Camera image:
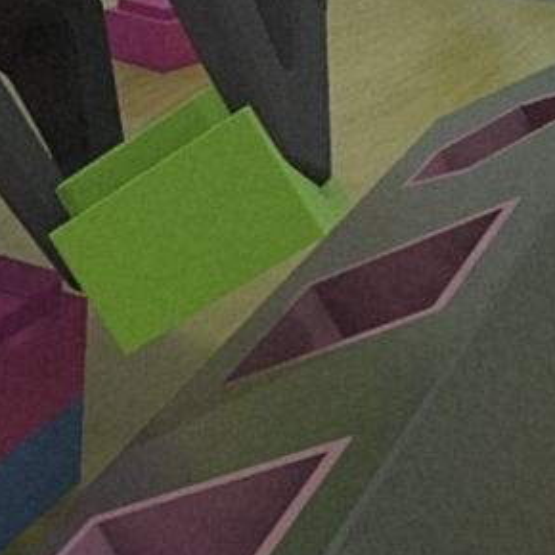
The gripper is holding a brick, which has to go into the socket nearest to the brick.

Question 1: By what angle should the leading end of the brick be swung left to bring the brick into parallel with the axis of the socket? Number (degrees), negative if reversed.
+2.3
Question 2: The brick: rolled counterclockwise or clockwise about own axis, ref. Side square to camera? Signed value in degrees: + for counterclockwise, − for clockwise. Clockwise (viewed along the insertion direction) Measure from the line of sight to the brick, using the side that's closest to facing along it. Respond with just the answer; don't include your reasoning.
-14.7
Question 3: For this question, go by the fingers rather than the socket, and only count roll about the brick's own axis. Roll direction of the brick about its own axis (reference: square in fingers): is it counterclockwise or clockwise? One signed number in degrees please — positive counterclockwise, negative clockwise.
+8.8
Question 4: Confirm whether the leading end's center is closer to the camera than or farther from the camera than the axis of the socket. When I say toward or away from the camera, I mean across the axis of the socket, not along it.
closer
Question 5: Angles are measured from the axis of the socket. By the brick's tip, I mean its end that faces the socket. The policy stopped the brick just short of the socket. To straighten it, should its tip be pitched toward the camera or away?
Its tip should be pitched away from the camera.
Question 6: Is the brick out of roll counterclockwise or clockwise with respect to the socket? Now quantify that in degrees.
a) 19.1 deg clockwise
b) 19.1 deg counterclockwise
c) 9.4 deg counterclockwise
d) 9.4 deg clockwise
b
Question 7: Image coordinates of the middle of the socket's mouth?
[364, 294]
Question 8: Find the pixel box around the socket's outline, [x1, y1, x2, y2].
[219, 206, 505, 385]
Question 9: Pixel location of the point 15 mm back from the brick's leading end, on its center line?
[186, 185]
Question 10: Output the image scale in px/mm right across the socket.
7.0
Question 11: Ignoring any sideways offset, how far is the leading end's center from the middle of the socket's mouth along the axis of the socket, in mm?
12 mm
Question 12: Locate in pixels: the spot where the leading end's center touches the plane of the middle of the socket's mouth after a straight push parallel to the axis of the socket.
[286, 347]
